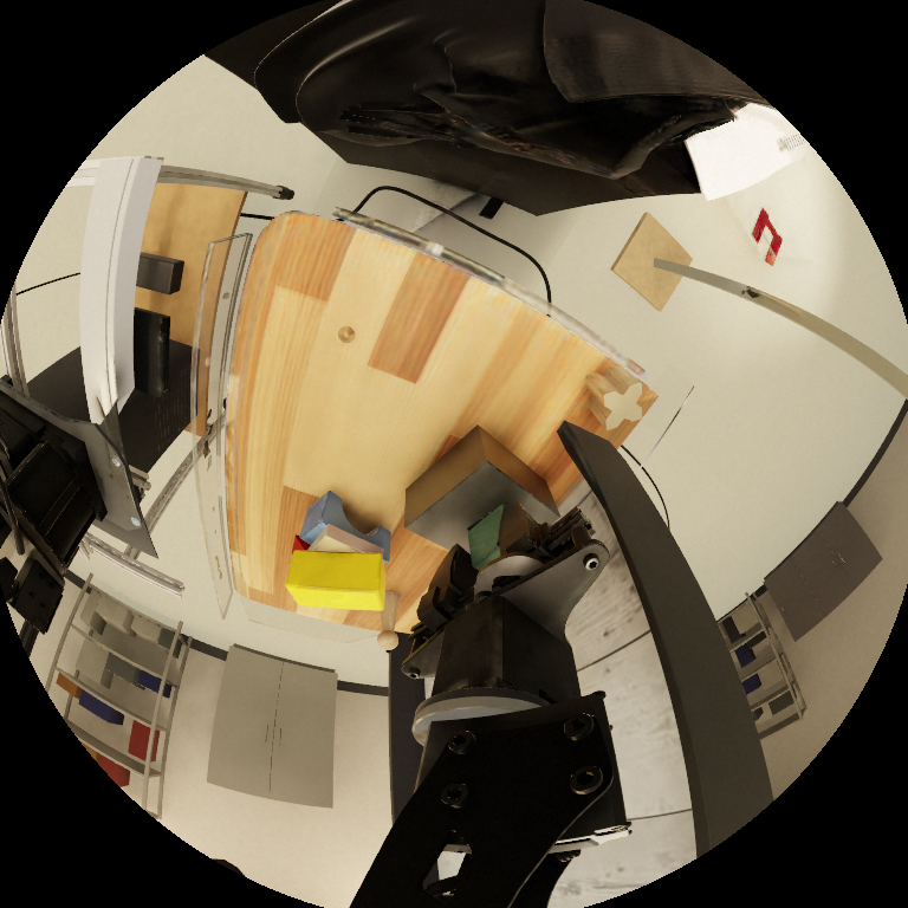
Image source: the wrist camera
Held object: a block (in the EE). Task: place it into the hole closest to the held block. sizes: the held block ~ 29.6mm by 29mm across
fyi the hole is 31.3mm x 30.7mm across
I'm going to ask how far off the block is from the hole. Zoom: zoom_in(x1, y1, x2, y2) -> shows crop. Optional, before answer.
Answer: zoom_in(420, 430, 550, 560)
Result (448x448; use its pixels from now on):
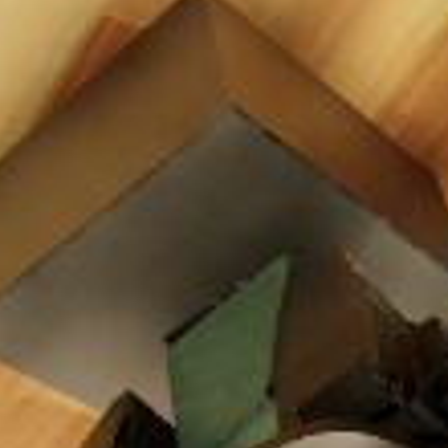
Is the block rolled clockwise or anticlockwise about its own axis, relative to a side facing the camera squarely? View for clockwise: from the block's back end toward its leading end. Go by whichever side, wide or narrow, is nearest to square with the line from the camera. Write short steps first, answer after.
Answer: Across its leading end, its midline runs from (217, 390) to (343, 288)
Square to the camera, that would run from (197, 364) to (361, 316)
So it's rolled about 29° anticlockwise
So: Anticlockwise
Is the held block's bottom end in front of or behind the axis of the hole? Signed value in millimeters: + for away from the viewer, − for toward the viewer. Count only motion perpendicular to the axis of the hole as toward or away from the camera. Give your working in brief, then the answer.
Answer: Leading end at (279, 341), hole at (281, 328)
Gap along the axis ≈ 6.3 mm
Pushed straight in, it lands at (273, 313)
Its miss has a component of 16.5 px toward the viewer
Scale that way ≈ 3.49 px/mm
Offset = 16.5 / 3.49 = 4.7 mm
So: -4.7
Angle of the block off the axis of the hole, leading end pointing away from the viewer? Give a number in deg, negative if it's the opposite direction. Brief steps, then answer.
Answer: If it were straight, the block would be seen about 52° from end-on
It's seen about 40° from end-on
Its back end leans 52 - 40 = 12° toward the viewer, so its leading end points away from the viewer
So: 12
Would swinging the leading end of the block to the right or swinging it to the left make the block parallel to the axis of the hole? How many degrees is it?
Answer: Right, 2°
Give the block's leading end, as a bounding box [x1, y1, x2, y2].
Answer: [160, 242, 394, 427]
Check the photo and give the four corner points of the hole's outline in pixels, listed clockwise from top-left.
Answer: (160, 340), (292, 244), (397, 316), (270, 400)
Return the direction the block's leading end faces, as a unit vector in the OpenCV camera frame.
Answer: [-0.06, -0.43, 0.90]
